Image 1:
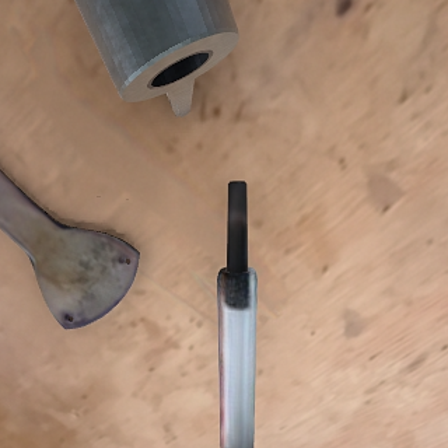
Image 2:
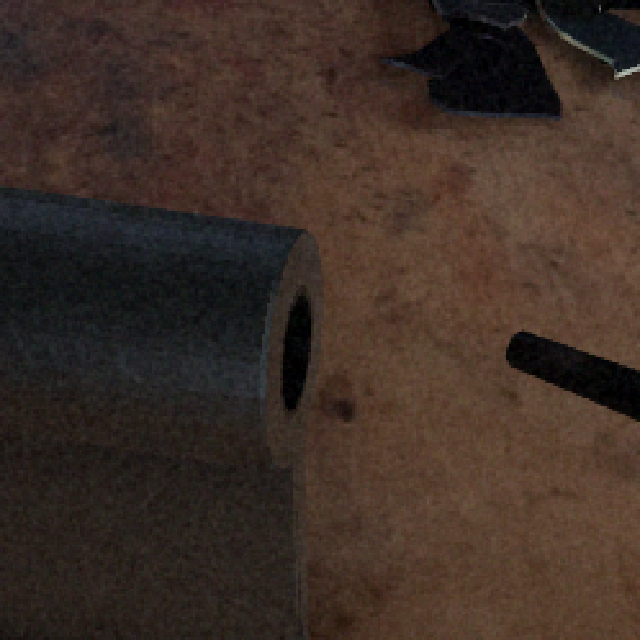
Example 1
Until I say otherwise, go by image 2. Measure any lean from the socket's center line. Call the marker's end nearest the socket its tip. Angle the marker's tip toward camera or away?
toward
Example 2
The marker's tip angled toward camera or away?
away
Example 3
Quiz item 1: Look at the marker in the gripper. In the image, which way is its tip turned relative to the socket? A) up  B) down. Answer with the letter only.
A
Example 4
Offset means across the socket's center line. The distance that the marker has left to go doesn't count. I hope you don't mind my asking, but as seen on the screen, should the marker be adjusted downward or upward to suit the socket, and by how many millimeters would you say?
Downward, 3.9 mm
